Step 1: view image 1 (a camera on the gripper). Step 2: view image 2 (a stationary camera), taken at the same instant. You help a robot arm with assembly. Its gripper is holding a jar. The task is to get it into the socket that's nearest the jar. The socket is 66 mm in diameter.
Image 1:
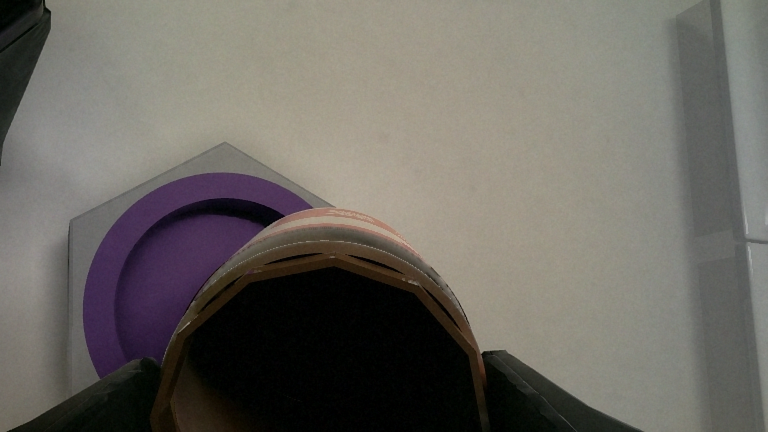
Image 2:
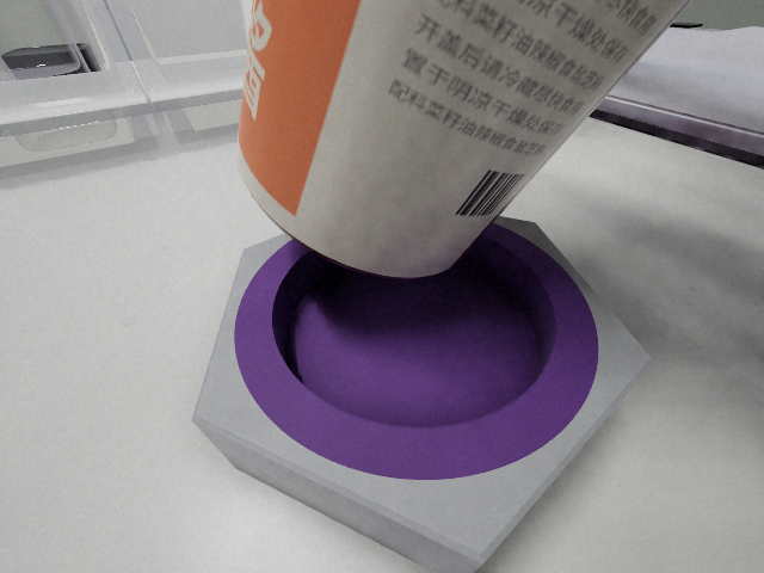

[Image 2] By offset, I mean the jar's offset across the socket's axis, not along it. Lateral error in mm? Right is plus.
-12 mm

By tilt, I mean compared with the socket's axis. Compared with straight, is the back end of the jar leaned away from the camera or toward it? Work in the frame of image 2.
Toward the camera

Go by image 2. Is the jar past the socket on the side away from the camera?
Yes

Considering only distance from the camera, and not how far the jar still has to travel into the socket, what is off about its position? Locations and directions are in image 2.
It is too far from the camera

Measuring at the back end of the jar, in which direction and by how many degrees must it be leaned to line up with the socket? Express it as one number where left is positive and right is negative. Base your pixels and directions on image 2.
+25°

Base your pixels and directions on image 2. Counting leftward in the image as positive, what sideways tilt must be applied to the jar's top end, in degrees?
25°

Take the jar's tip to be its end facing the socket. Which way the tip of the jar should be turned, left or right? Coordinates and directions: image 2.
It should be turned to the right.
